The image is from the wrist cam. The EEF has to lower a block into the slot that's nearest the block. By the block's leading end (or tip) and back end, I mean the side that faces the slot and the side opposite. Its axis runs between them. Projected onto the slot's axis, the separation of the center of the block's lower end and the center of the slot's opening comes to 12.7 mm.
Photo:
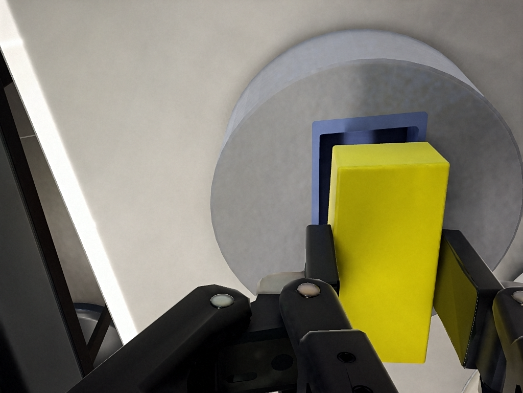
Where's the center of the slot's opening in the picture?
(364, 213)
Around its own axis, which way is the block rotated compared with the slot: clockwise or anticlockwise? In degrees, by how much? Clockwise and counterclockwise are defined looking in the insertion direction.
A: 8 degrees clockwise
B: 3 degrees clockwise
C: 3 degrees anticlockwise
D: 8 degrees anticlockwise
B
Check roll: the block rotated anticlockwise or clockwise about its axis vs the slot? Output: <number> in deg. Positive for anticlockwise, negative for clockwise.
-3
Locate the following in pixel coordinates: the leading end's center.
(372, 232)
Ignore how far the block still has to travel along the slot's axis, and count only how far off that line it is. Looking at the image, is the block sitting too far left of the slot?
No
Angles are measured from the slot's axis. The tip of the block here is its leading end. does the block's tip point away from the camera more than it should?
yes
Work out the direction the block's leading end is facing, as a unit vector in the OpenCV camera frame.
[0.05, -0.31, 0.95]
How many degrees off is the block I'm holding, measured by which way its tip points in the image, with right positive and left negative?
-2°
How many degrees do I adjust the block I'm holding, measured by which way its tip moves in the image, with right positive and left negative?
2°
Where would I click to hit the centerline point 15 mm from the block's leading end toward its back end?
(378, 250)
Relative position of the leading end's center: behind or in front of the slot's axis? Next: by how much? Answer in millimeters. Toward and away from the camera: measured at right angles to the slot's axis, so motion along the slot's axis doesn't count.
0.1 mm in front
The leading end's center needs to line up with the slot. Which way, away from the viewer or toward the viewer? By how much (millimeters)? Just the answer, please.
0.1 mm away
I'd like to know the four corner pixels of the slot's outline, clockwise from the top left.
(319, 129), (419, 127), (403, 287), (317, 287)
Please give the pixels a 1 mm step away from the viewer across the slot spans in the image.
2.5
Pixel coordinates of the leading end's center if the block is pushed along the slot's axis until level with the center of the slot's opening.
(367, 212)
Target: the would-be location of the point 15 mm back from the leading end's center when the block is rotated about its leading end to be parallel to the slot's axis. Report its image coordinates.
(378, 258)
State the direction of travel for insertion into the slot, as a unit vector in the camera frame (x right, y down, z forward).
[0.05, -0.47, 0.88]
